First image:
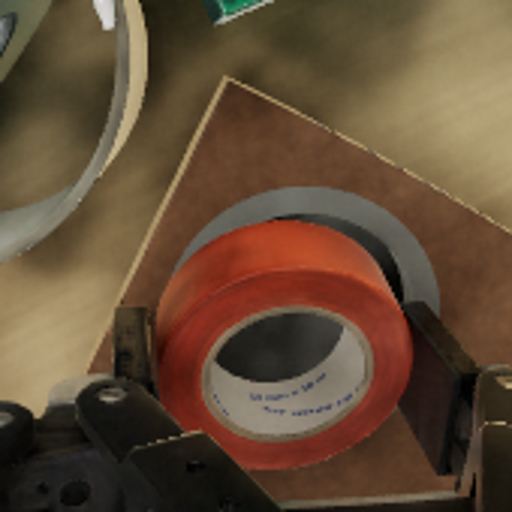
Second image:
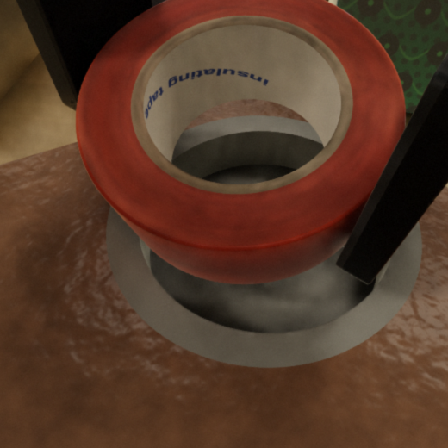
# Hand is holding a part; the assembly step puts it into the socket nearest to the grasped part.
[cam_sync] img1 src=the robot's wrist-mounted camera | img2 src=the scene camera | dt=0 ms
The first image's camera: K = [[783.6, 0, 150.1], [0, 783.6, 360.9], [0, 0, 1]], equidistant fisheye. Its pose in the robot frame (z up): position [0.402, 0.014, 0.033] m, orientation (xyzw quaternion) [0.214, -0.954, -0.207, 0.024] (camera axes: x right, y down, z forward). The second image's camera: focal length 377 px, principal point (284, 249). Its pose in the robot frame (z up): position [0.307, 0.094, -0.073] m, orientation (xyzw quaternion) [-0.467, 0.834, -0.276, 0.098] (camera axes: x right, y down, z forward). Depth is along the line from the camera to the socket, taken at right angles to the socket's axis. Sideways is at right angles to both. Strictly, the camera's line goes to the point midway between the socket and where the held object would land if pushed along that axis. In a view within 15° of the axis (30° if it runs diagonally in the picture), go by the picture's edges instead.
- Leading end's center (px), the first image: (274, 325)
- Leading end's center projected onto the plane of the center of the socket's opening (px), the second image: (248, 188)
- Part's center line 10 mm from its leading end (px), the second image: (245, 131)
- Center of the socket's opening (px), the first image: (303, 327)
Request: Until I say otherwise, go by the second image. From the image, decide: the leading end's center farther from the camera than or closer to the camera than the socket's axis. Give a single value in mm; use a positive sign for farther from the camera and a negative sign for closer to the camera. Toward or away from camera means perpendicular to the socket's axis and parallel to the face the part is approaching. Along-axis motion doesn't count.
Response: 7.0
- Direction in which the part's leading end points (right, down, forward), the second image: [-0.02, 0.34, 0.94]
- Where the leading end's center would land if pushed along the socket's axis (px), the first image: (271, 312)
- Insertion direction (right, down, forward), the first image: [0.04, -0.41, 0.91]
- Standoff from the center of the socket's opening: 8.0 mm
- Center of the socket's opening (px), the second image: (270, 214)
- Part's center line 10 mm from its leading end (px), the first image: (281, 352)
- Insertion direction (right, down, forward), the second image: [-0.09, 0.55, 0.83]
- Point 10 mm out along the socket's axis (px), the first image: (309, 343)
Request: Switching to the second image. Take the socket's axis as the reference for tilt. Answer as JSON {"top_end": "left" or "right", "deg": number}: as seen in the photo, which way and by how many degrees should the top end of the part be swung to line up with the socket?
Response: {"top_end": "right", "deg": 4}
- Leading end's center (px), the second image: (249, 162)
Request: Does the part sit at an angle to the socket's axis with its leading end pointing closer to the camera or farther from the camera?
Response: Farther
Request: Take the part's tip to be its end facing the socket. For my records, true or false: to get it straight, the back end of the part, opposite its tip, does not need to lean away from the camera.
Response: False
